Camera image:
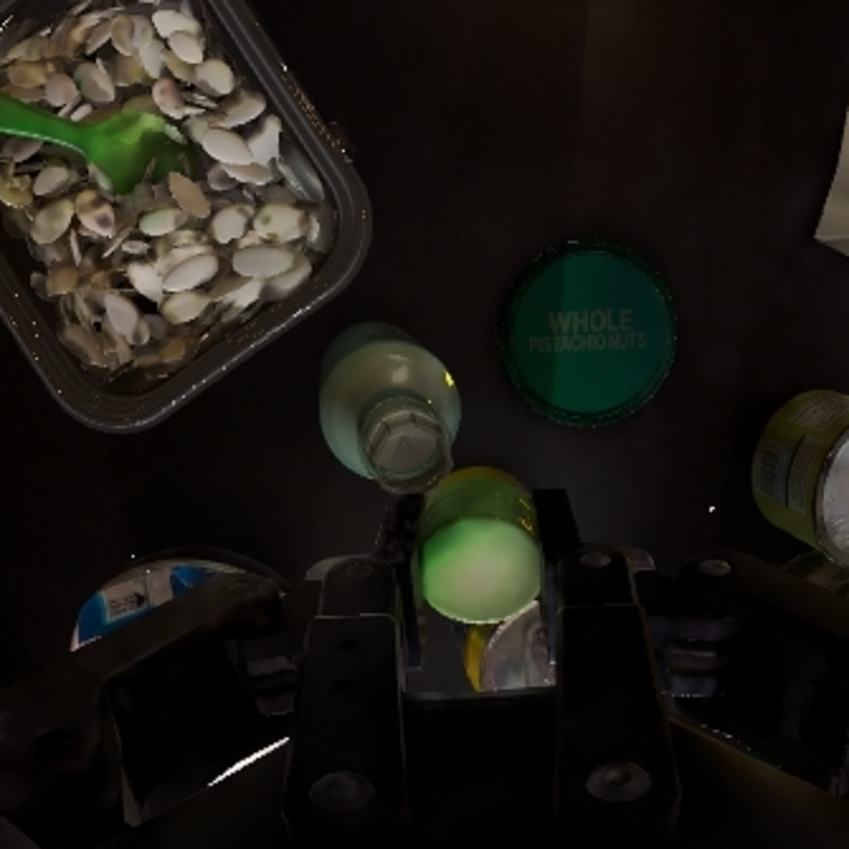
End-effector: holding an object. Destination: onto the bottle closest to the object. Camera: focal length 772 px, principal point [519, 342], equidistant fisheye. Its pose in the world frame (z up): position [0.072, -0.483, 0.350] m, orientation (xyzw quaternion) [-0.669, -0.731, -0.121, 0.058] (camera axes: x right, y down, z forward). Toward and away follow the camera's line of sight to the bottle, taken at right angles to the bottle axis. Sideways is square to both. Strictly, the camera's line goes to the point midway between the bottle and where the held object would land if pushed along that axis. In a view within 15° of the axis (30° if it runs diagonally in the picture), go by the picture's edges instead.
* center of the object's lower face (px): [478, 531]
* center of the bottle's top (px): [413, 462]
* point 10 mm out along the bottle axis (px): [418, 472]
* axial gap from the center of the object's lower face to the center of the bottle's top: 36.3 mm
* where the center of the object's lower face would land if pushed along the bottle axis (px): [450, 483]
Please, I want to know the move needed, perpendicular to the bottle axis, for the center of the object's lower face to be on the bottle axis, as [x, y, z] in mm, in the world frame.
[-5.2, -9.9, 0.0]
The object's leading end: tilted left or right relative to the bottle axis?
right
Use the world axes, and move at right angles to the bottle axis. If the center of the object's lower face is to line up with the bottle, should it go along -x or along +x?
-x
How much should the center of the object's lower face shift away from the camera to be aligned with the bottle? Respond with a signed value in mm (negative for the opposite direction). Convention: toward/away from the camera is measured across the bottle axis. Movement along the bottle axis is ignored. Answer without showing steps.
-9.6
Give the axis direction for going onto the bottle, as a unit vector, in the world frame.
[0.00, 0.00, -1.00]
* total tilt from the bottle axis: 12°
